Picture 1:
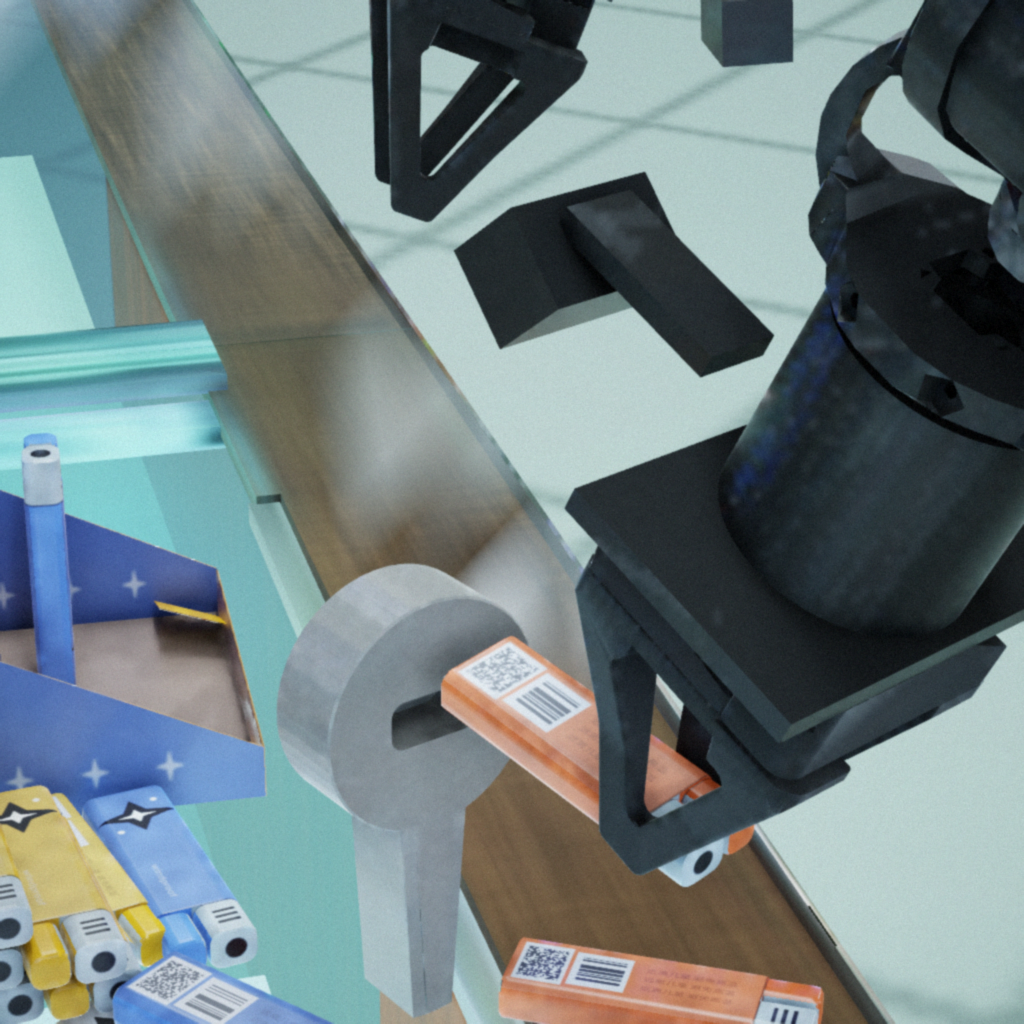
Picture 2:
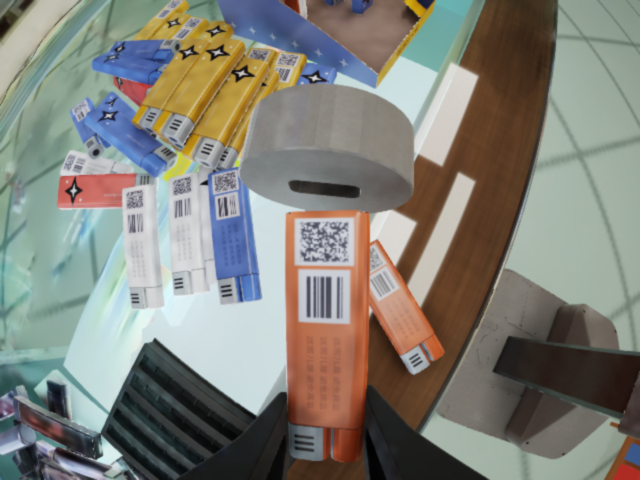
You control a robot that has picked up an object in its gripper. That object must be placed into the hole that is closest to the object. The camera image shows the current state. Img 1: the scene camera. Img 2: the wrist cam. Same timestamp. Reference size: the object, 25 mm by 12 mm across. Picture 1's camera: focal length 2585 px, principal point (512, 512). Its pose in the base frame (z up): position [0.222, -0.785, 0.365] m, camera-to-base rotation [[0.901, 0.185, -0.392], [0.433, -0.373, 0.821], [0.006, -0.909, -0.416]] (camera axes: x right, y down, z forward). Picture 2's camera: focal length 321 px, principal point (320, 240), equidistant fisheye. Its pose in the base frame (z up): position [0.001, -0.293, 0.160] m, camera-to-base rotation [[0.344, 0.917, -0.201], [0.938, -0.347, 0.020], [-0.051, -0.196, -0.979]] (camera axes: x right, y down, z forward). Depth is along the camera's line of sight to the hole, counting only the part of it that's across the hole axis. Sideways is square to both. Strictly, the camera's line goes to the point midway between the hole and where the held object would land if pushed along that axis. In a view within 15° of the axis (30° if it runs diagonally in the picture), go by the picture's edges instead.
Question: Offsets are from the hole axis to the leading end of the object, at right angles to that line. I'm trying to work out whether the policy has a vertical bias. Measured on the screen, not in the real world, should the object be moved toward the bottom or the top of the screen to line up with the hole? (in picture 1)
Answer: Bottom
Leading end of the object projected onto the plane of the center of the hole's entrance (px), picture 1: (444, 650)
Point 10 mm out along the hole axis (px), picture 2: (321, 215)
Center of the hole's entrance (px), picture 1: (434, 715)
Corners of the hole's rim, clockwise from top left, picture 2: (286, 179), (362, 186), (359, 199), (291, 192)

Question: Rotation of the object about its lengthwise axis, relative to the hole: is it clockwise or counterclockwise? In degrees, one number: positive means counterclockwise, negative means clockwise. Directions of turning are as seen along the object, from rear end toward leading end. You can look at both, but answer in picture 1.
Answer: 8

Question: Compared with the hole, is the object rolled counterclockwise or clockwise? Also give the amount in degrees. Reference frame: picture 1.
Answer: 8 deg counterclockwise
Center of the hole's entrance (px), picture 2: (324, 189)

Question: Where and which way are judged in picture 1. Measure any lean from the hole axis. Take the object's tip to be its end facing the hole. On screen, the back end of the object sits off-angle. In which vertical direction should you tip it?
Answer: Up
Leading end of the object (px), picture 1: (477, 671)
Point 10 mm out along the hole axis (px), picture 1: (458, 731)
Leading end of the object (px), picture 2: (327, 212)

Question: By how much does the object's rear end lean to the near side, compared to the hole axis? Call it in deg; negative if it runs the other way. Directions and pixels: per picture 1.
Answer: -11

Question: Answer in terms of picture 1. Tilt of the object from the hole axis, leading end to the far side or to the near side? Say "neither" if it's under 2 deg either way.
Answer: Near side
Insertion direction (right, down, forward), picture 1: [-0.61, -0.33, 0.72]
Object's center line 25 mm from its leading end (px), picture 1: (548, 722)
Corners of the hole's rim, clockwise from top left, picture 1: (391, 707), (477, 677), (476, 724), (391, 754)

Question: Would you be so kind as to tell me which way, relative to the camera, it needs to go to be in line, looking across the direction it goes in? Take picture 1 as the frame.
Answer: Away from the camera

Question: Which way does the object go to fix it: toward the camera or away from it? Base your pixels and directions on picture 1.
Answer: Away from the camera, 9.6 mm.
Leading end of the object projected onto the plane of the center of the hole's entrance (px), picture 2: (332, 171)

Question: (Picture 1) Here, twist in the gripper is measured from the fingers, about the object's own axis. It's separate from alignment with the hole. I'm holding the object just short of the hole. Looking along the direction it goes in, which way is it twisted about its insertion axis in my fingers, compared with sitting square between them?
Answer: Counterclockwise
